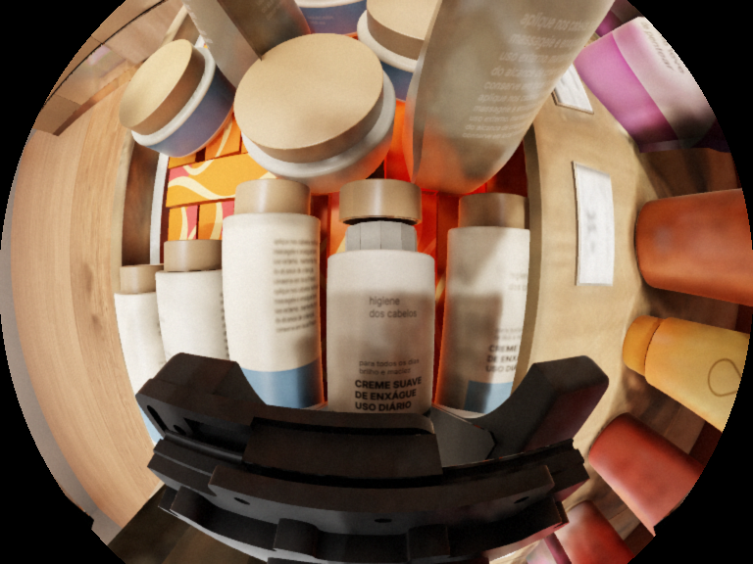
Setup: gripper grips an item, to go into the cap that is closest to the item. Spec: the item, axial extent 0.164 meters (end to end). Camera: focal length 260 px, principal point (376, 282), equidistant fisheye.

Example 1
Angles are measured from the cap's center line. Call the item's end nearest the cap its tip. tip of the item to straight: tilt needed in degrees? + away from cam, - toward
-10°
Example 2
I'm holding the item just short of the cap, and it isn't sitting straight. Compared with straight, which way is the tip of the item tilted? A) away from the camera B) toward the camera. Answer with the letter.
A
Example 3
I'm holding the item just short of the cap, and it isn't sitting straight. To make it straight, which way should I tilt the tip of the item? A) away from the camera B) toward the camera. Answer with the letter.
B
